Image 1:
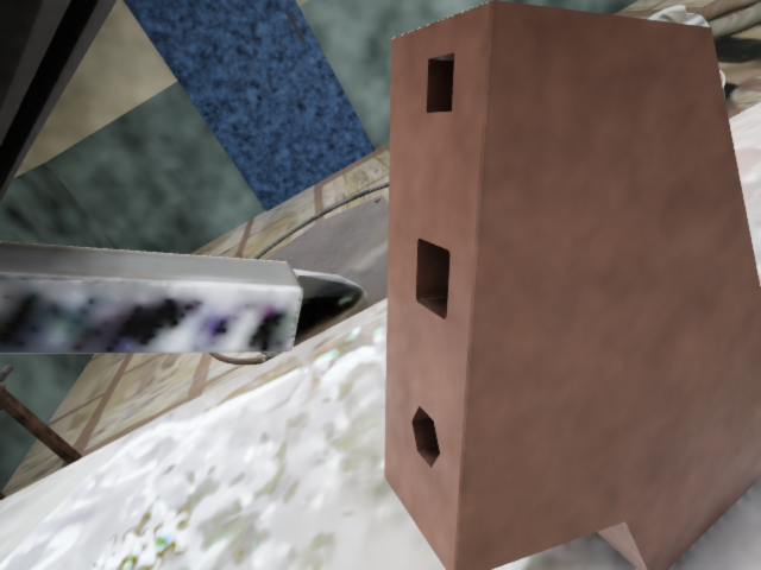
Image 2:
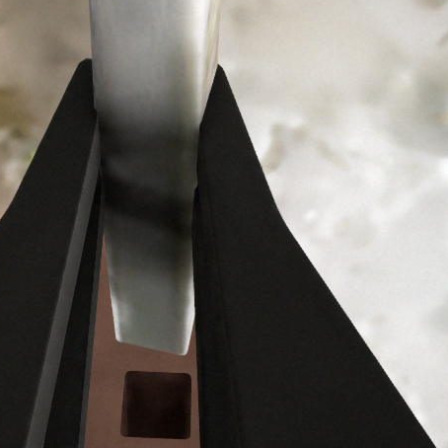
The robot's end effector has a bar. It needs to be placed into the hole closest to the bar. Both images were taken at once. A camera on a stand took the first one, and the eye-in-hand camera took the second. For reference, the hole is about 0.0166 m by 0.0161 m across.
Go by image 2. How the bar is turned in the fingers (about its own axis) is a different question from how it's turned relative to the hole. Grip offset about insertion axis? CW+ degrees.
+12°
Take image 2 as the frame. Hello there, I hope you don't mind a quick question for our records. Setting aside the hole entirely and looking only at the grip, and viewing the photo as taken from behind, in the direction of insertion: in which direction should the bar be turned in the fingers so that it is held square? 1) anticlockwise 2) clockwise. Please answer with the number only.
1
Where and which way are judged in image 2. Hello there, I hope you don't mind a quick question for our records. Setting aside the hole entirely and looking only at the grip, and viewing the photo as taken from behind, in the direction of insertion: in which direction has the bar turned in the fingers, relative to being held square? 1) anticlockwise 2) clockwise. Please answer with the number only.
2
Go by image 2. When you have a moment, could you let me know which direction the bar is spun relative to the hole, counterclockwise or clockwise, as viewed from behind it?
Clockwise
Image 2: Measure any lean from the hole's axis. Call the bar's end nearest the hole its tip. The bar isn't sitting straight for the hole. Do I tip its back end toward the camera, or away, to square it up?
Away
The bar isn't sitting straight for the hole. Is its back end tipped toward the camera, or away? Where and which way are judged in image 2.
Toward
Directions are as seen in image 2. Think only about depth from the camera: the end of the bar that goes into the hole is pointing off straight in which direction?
Away from the camera
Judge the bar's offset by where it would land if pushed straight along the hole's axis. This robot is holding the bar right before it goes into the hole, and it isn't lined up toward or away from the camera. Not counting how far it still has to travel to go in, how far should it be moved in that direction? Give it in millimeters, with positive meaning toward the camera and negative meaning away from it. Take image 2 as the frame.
+3.0 mm
